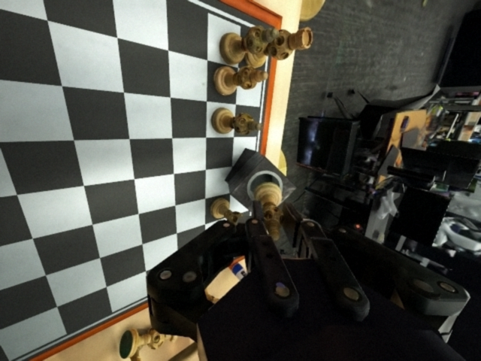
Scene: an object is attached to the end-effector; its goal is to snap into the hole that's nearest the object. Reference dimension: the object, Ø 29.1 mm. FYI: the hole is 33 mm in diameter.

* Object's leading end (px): (267, 193)
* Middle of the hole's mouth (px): (265, 188)
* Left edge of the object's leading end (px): (253, 193)
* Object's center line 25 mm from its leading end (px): (269, 206)
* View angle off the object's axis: 29°
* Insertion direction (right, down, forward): [-0.10, -0.26, 0.96]
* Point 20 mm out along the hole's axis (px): (269, 194)
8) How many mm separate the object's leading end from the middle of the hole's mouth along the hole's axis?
Hard to tell at this size: probably 0 to 15 mm. A closer look would settle it.
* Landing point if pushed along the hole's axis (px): (266, 191)
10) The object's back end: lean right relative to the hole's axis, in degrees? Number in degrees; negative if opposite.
-8
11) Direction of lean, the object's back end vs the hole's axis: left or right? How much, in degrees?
8° left
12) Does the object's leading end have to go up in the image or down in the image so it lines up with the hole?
Up
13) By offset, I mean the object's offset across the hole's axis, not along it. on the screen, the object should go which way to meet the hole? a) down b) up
b
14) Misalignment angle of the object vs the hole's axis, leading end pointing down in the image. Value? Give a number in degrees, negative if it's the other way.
-9
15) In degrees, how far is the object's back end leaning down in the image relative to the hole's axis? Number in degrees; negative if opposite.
9
